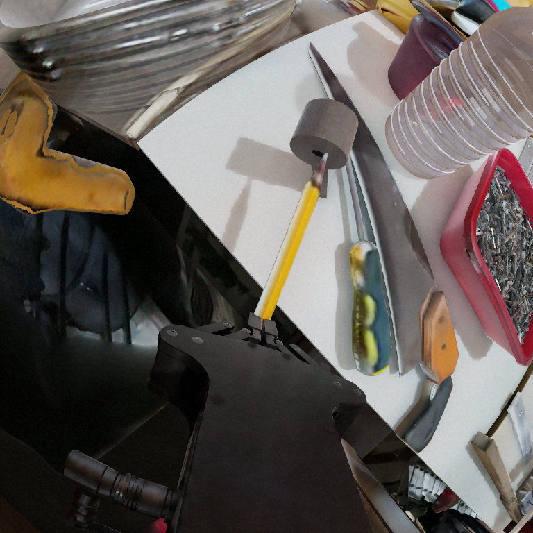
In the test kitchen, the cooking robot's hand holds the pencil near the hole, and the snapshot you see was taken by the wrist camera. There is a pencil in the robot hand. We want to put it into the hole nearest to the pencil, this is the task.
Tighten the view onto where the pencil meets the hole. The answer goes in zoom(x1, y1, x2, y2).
zoom(290, 120, 390, 220)
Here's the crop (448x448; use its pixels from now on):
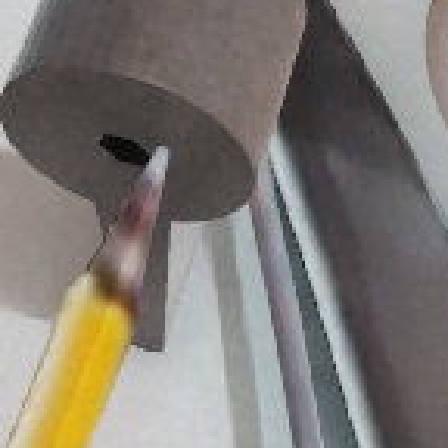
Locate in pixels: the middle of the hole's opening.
(125, 150)
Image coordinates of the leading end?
(163, 148)
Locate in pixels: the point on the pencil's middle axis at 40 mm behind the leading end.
(65, 402)
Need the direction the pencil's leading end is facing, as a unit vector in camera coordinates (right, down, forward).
[0.37, -0.93, -0.03]
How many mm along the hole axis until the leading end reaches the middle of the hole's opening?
1 mm
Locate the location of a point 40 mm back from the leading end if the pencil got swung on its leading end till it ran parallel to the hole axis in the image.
(77, 397)
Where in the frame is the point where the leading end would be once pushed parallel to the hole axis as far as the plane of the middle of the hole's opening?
(164, 144)
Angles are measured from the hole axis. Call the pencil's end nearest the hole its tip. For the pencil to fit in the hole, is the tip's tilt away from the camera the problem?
No
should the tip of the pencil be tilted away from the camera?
yes
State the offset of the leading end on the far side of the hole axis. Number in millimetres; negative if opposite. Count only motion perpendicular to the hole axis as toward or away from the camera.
-6
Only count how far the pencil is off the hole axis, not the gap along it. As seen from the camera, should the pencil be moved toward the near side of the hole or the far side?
far
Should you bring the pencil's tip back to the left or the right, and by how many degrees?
The left, 2°
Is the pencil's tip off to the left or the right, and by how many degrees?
The right, 2°
